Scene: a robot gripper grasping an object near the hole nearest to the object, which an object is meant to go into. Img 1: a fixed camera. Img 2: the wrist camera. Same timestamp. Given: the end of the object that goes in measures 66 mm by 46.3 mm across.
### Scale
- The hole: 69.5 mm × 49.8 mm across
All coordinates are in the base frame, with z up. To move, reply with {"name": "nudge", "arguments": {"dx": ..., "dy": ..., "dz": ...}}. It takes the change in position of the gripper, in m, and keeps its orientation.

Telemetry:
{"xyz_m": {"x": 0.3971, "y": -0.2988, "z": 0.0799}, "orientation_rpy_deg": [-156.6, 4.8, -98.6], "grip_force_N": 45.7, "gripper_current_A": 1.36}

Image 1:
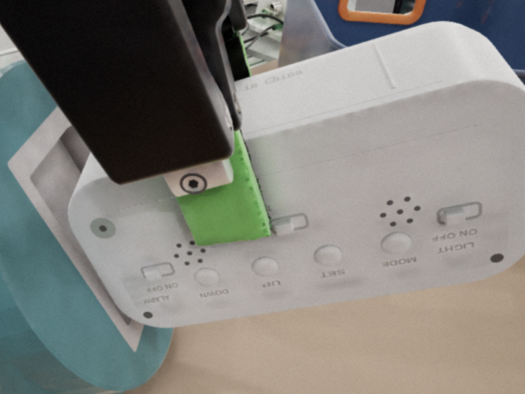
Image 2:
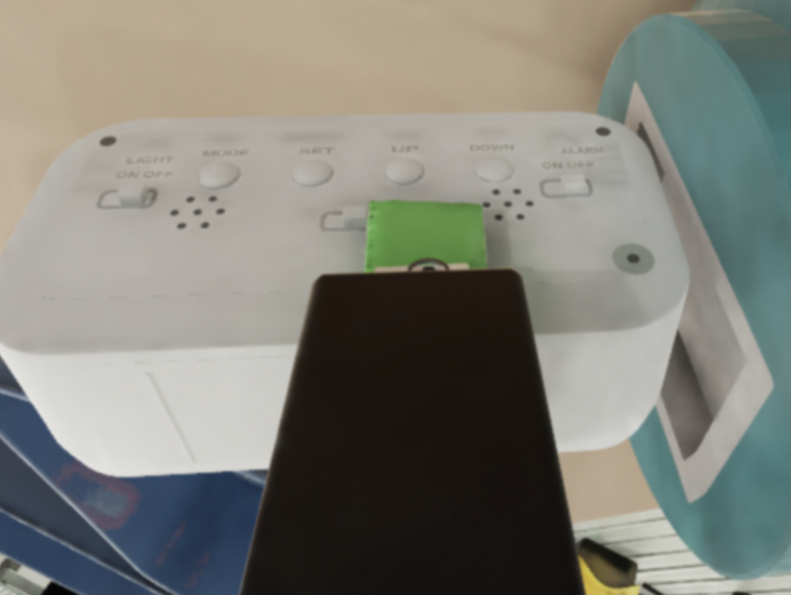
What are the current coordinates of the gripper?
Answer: {"x": 0.3971, "y": -0.2988, "z": 0.0799}
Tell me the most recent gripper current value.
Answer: 1.36 A
